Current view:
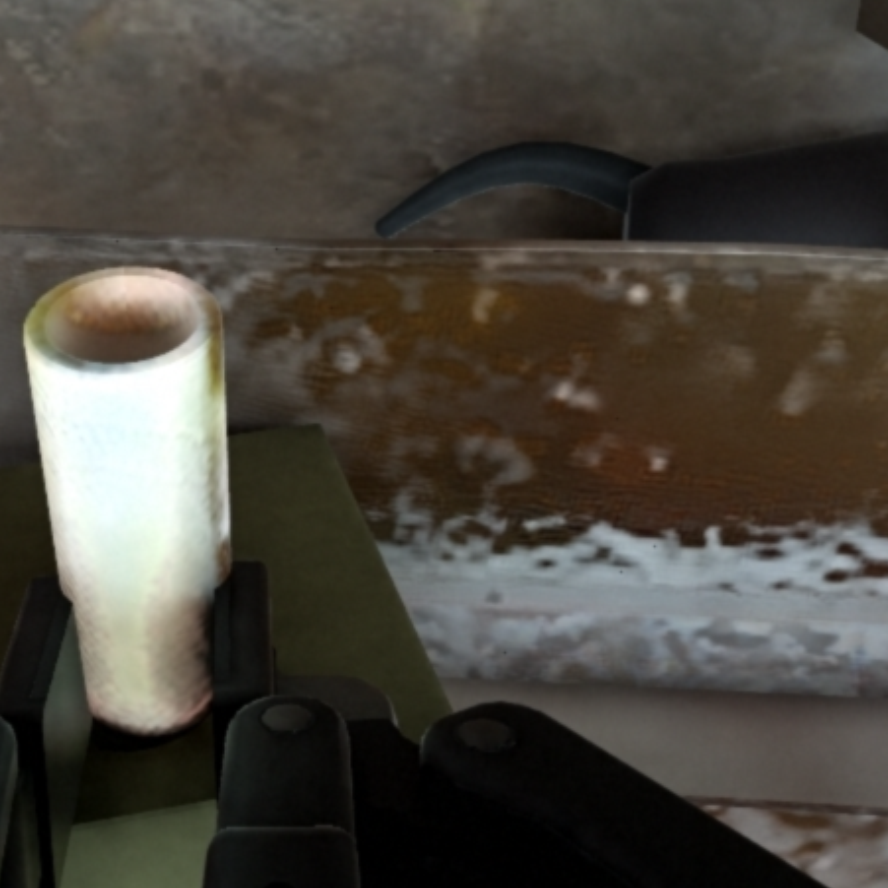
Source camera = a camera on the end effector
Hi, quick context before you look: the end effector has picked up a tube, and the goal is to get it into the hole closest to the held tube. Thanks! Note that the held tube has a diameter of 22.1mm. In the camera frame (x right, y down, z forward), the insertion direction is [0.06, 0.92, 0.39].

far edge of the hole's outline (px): (130, 635)
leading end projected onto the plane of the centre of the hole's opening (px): (157, 687)
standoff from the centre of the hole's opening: 3 mm

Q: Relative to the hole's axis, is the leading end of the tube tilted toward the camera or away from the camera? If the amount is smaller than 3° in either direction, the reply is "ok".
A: away

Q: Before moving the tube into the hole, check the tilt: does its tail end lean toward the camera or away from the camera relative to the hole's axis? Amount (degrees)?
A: toward, 11°

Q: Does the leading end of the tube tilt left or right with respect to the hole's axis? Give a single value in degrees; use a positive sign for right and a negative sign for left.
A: -1

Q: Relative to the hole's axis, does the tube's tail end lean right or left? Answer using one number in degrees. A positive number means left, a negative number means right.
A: -1
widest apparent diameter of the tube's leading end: 160 px
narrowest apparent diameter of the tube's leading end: 127 px
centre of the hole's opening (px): (136, 689)
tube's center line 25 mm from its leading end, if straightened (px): (136, 517)
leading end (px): (155, 669)
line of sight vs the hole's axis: 50°
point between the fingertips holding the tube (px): (153, 637)
